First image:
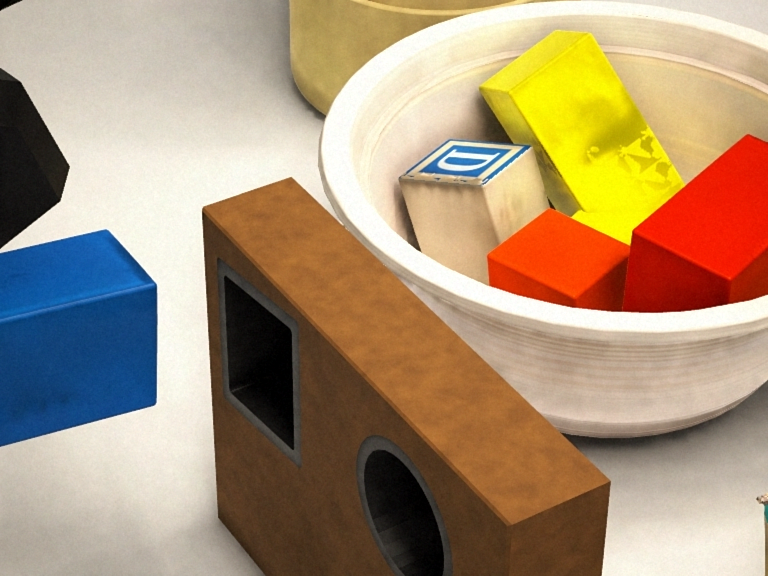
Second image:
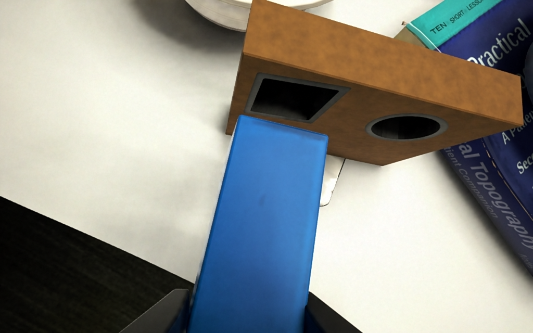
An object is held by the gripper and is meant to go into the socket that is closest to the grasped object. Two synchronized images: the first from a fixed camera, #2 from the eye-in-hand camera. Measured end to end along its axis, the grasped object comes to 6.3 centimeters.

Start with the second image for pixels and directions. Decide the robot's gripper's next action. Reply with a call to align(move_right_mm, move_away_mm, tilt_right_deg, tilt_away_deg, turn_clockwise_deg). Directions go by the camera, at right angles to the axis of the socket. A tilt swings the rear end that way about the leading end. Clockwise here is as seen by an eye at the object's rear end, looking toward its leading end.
align(5.0, 19.0, 3, 5, 0)
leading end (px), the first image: [135, 315]
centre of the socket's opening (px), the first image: [259, 362]
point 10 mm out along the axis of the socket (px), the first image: [219, 377]
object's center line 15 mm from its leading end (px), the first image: [70, 331]
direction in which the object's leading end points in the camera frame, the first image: [0.88, -0.22, 0.42]
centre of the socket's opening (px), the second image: [289, 102]
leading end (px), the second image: [271, 139]
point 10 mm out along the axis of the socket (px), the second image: [286, 122]
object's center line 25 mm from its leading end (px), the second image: [258, 206]
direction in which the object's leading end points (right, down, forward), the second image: [0.19, -0.94, 0.29]
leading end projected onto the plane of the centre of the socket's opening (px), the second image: [280, 78]
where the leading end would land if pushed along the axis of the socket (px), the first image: [237, 279]

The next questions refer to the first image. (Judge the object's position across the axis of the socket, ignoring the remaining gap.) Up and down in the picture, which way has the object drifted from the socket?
Up

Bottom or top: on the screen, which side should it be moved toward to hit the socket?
bottom
